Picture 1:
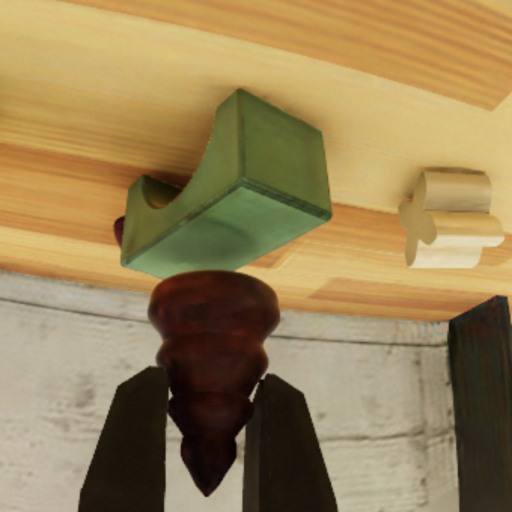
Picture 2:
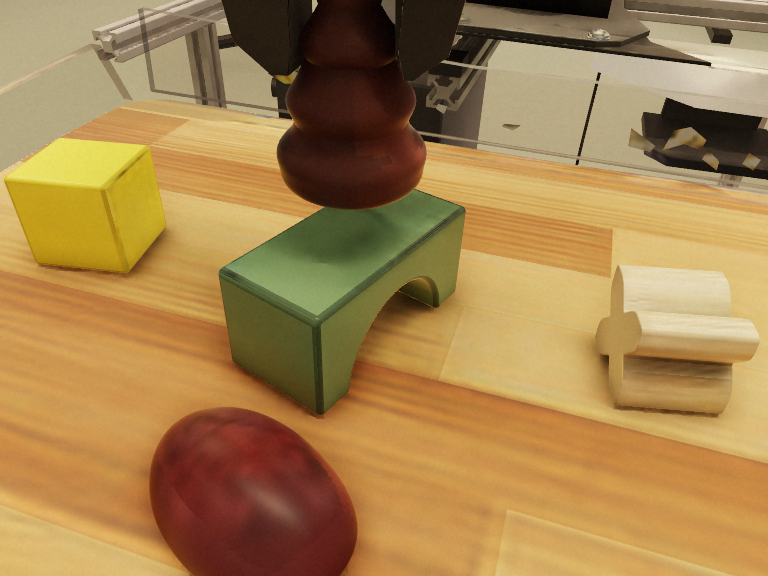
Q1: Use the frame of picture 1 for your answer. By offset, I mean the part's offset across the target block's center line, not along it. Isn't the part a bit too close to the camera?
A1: Yes
